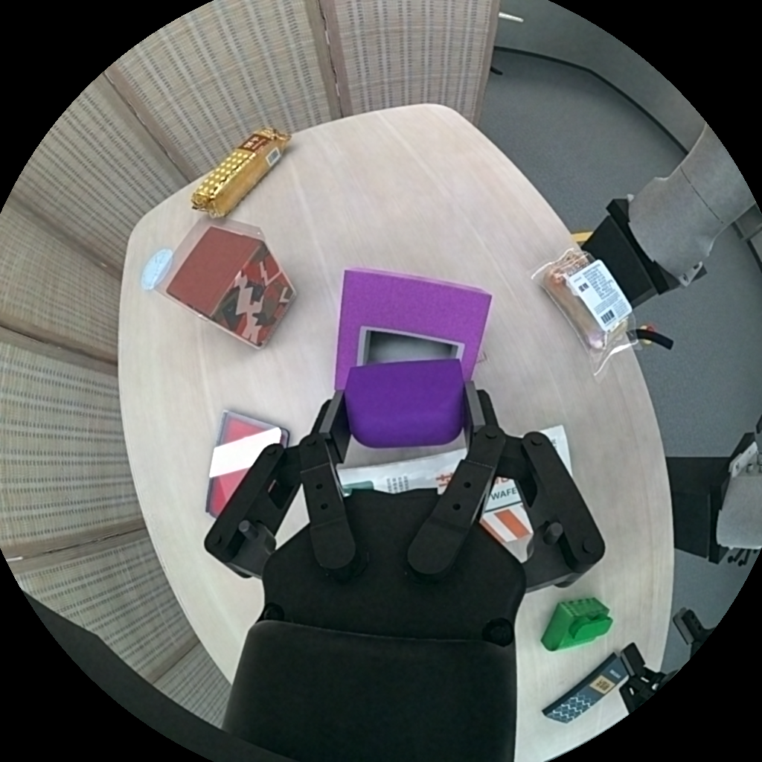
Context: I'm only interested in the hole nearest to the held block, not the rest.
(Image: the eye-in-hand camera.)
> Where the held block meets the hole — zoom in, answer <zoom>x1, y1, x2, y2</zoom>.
<zoom>320, 290, 490, 460</zoom>
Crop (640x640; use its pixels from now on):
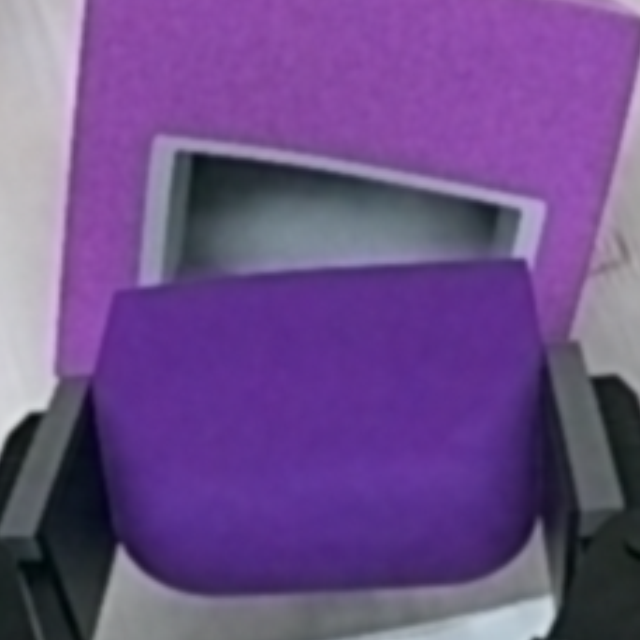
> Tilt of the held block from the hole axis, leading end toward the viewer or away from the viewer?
toward
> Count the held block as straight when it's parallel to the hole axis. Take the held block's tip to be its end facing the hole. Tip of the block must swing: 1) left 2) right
2
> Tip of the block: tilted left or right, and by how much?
Left by 4°
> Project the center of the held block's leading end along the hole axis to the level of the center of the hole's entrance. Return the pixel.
(337, 256)
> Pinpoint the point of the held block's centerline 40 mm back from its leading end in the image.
(323, 555)
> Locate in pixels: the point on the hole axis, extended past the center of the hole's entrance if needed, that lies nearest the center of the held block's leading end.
(325, 342)
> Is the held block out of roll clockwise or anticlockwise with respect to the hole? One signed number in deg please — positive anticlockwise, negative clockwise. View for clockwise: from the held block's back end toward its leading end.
+15
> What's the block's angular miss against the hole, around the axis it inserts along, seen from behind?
15 degrees counterclockwise
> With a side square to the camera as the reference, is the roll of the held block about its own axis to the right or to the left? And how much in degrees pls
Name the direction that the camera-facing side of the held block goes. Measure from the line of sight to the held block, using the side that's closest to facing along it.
left, 7°
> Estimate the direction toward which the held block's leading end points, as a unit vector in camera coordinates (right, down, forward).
[0.07, -0.71, 0.70]
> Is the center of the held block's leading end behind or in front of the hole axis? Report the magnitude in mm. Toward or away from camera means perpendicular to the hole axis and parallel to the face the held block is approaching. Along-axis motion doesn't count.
in front, 0.5 mm
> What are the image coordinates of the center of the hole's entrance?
(335, 259)
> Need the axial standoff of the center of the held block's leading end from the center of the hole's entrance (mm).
36.8 mm
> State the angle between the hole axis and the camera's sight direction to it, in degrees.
21°
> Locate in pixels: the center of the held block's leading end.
(327, 339)
